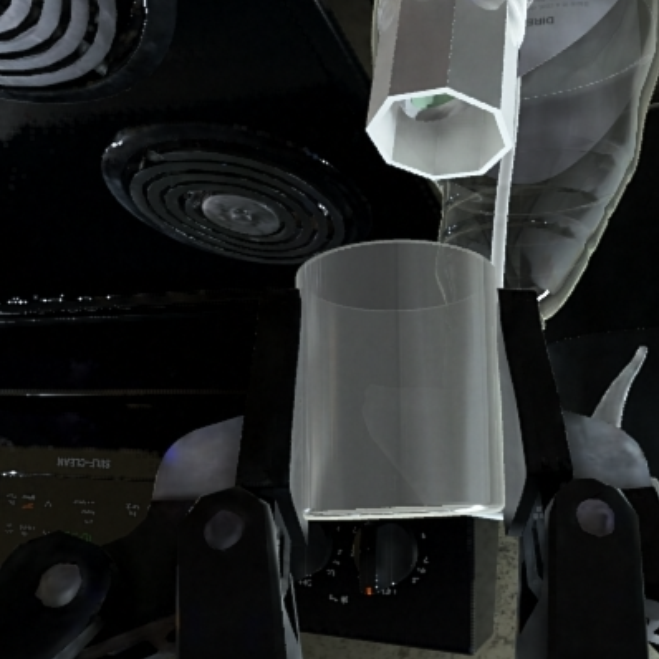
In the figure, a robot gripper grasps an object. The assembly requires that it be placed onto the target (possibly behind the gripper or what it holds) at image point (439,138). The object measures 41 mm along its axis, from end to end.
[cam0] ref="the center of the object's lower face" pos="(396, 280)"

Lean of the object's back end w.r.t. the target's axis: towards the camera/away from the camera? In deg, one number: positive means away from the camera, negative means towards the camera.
4

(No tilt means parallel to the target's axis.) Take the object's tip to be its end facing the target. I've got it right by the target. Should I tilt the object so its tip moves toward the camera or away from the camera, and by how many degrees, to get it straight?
Tip away from the camera, 4°

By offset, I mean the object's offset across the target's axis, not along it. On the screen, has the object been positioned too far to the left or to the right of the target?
It has been positioned too far to the left.

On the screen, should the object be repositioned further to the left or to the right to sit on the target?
It should be repositioned further to the right.

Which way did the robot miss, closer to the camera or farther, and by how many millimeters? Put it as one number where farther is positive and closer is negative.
-3.7 mm

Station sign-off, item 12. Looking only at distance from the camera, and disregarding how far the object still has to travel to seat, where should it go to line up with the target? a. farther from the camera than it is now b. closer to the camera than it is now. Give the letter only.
a

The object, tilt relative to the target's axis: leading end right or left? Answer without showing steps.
Left

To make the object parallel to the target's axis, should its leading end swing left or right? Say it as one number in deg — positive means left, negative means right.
-8
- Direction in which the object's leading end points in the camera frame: [-0.04, -0.96, 0.28]
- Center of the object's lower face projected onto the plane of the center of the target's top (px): (415, 123)
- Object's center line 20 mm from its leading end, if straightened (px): (384, 387)
